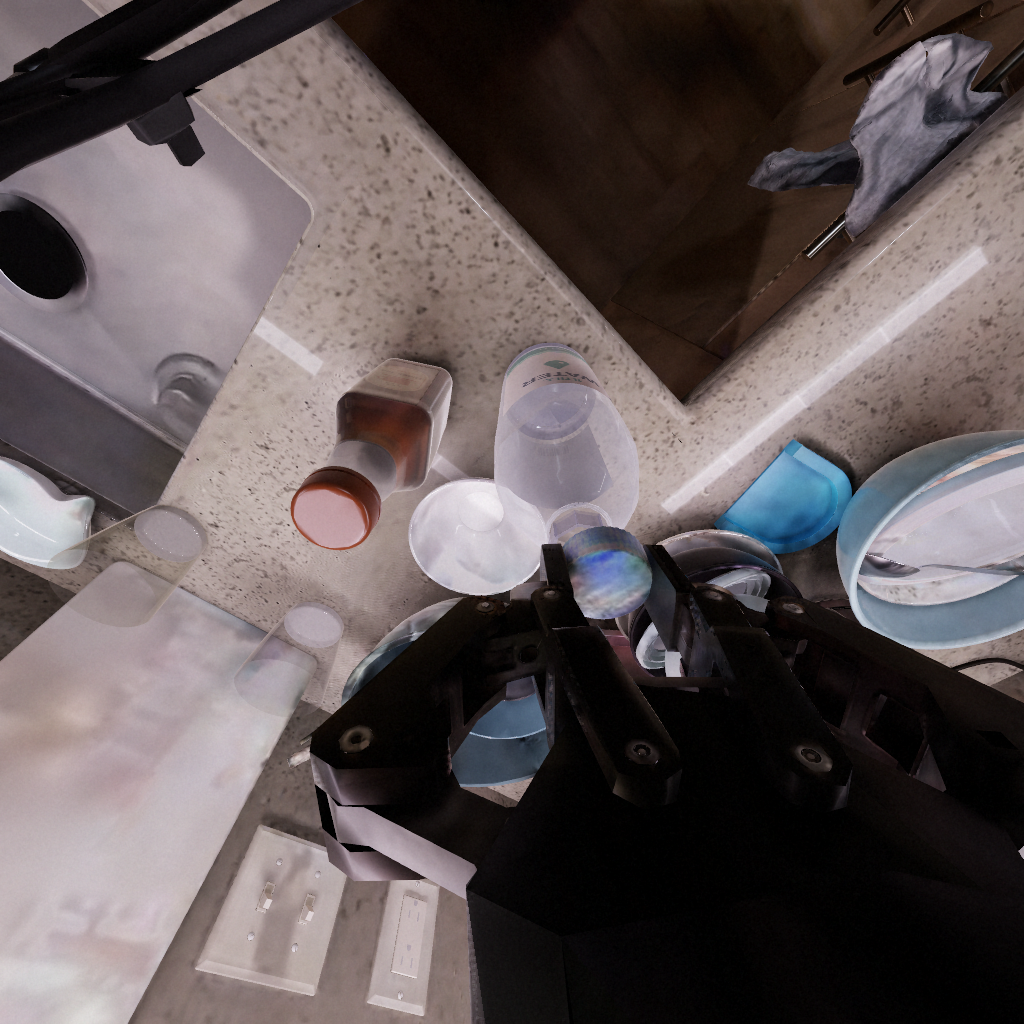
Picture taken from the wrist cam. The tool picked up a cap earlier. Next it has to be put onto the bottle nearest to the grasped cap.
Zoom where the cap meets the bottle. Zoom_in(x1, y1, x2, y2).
zoom_in(520, 480, 660, 620)
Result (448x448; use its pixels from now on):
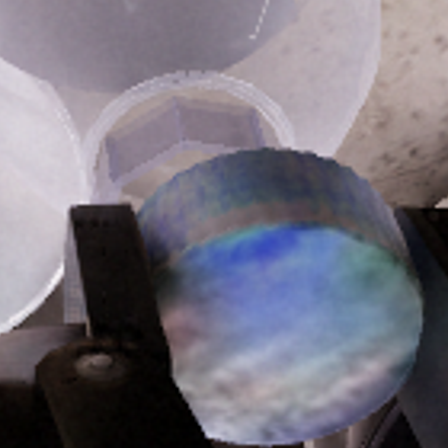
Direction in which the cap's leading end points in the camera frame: [0.01, -0.52, 0.85]

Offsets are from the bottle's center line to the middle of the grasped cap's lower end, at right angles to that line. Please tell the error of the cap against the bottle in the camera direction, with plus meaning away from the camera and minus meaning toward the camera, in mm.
-3.9 mm

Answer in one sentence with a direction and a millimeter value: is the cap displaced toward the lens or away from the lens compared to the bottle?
It is displaced 3.9 mm toward the lens.
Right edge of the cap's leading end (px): [399, 231]
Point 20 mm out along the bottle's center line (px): [223, 330]
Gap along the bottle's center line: 14.0 mm
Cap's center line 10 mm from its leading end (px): [271, 317]
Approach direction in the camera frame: [0.01, -0.51, 0.86]
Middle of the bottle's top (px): [201, 229]

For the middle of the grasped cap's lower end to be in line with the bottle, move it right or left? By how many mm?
Left, 5.6 mm

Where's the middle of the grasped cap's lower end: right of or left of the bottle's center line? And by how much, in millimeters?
Right, 5.6 mm
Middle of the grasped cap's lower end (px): [257, 262]
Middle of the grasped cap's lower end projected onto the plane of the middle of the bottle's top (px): [239, 195]
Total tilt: 1.1°
